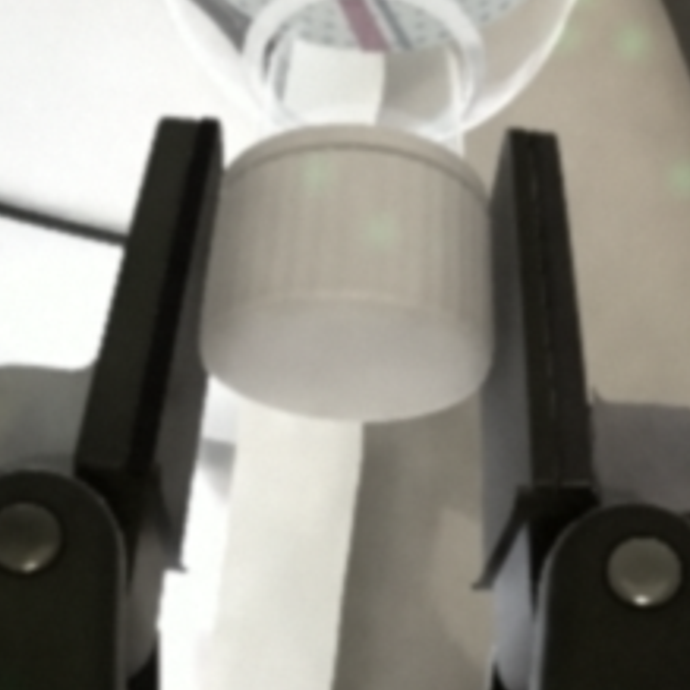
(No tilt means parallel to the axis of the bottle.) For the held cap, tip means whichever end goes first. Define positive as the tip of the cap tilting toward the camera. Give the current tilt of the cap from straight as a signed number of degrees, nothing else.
5.0
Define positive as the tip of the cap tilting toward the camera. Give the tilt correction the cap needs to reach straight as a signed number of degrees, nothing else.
-5.0
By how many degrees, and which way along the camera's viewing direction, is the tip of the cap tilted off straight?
5.0° toward the camera
